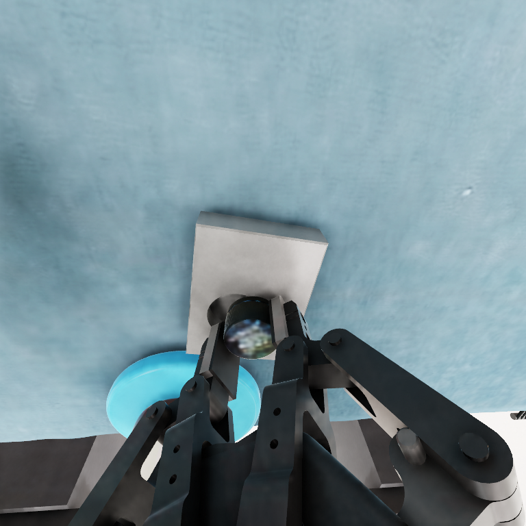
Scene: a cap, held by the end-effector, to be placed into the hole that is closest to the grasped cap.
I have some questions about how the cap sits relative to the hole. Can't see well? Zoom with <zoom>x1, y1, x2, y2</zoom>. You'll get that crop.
<zoom>180, 240, 350, 410</zoom>
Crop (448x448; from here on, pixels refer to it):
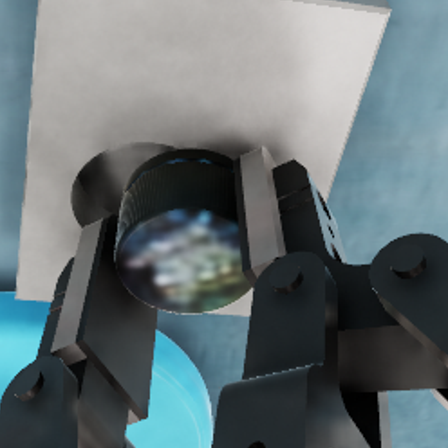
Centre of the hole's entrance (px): (146, 202)
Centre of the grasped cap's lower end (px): (190, 202)
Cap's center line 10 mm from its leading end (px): (192, 234)
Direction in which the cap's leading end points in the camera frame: [-0.06, -0.49, 0.87]
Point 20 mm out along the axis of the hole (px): (145, 270)

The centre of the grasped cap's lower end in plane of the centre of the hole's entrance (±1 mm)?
Yes
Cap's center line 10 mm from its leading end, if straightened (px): (192, 234)
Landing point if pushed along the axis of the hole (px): (190, 200)

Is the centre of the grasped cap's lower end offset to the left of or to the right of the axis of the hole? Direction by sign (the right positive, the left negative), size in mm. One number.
9.7

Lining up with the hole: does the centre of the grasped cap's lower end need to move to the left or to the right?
Left

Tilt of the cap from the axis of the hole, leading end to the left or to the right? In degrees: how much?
0.7° right
